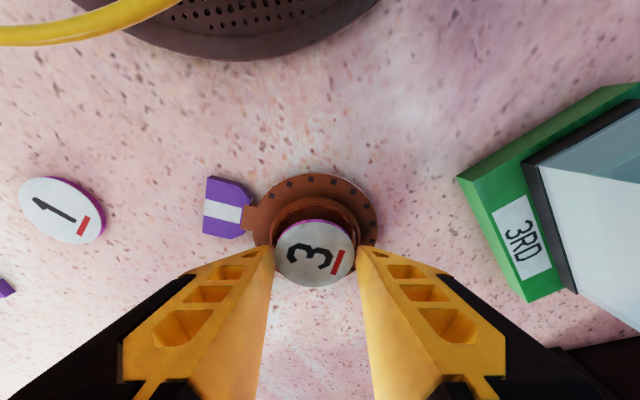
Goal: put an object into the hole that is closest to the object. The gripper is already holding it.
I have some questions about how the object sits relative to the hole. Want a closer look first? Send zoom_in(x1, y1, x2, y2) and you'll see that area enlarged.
zoom_in(260, 190, 400, 330)
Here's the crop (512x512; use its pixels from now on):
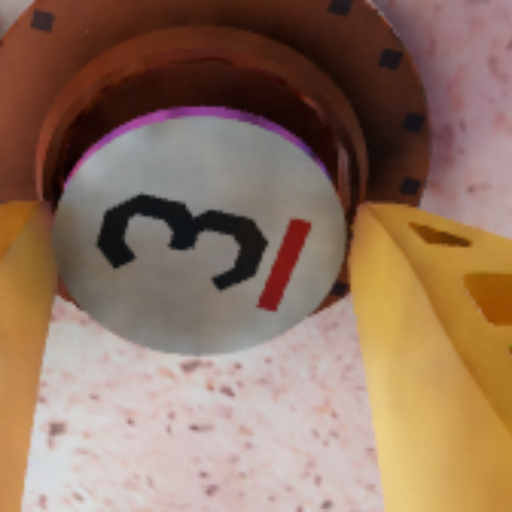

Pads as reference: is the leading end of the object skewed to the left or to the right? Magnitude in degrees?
Unclear from this view: probably between 9.0° left and 20.0° right. I'd look again from closer, or from another side.

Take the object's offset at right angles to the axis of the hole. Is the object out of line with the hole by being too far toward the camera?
No

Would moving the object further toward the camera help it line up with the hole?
Yes
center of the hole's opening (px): [201, 193]
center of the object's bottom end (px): [200, 231]
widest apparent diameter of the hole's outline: 290 px
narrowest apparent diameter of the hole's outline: 245 px
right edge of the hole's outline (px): [347, 197]
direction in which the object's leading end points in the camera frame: [-0.02, -0.37, 0.93]
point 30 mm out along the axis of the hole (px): [197, 358]
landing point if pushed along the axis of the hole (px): [200, 210]
